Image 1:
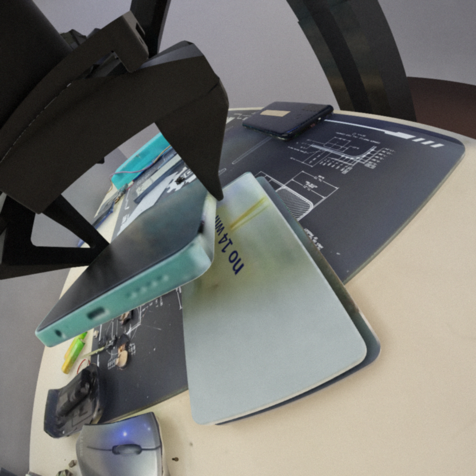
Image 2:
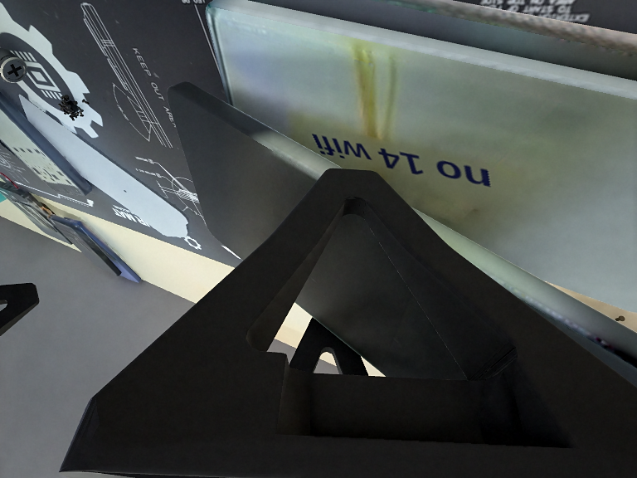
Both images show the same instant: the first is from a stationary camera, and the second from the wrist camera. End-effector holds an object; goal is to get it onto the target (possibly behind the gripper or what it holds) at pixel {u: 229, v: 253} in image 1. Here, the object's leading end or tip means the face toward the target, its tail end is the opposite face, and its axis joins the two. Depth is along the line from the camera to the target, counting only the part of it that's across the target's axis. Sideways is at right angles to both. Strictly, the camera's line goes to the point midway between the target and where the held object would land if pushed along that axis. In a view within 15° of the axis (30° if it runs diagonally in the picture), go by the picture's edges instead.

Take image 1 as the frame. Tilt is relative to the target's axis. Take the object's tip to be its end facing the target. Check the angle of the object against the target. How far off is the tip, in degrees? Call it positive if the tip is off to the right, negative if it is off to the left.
-11°
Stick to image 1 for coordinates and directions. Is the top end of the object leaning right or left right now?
Right
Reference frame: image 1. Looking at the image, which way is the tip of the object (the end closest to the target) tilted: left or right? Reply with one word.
left
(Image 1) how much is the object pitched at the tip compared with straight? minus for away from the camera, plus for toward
+11°
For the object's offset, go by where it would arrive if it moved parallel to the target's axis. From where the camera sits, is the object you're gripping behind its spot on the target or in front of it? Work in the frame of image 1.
Behind
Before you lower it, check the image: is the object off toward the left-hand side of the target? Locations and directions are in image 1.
Yes
